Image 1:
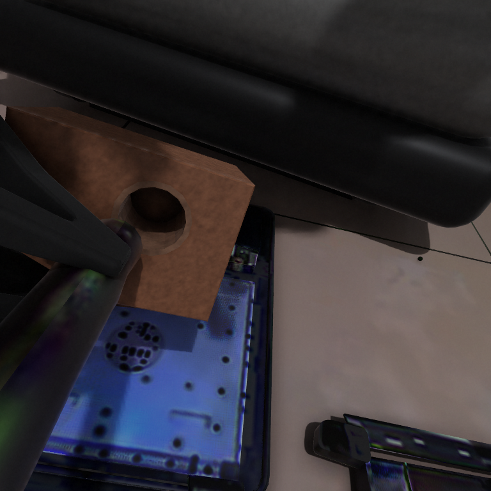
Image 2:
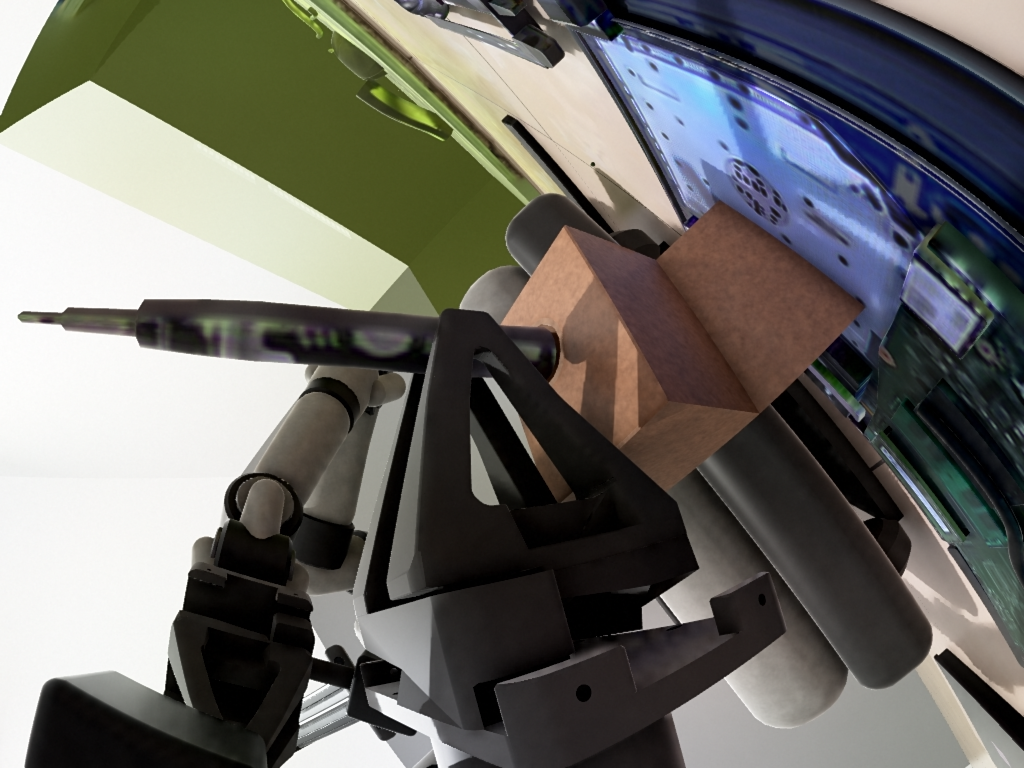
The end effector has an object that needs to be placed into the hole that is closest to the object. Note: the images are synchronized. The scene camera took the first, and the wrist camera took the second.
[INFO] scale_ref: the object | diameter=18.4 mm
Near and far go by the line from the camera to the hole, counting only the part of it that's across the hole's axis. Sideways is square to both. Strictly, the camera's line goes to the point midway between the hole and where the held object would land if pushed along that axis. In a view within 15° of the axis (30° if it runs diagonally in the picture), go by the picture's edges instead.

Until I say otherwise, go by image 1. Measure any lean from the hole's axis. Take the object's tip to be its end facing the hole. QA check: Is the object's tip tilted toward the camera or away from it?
The tip is tilted 2° away from the camera.
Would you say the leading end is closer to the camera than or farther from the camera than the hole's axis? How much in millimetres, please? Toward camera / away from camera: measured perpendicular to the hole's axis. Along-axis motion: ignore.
10.1 mm farther
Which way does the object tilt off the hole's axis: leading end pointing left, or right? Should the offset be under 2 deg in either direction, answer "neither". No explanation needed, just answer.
Right
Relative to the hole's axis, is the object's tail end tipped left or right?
Left
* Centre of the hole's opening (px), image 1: x=152, y=219
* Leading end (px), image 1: x=114, y=244
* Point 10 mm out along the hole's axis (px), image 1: x=150, y=228
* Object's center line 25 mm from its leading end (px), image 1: x=93, y=273
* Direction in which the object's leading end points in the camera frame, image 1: [-0.14, -0.31, 0.94]
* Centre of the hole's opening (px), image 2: x=540, y=356
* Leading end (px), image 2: x=542, y=355
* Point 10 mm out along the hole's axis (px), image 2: x=516, y=352
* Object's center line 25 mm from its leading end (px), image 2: x=473, y=349
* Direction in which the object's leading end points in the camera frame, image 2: [0.85, 0.05, 0.53]
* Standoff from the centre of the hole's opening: 8.2 mm
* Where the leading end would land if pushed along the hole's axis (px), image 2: x=562, y=359
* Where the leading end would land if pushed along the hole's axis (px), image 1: x=118, y=235
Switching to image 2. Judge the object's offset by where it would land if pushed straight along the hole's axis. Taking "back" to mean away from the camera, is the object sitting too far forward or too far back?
too far forward
